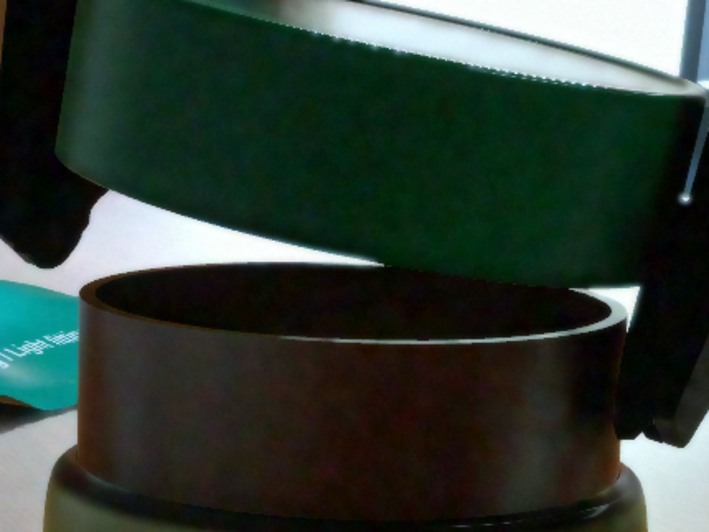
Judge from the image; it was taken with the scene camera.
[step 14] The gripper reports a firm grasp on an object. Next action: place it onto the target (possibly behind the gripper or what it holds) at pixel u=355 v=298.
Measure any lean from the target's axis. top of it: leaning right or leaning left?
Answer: right
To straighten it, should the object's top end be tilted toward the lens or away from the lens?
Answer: Away from the lens, 2.4 degrees.
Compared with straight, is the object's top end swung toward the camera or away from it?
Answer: The top end is swung toward the camera.
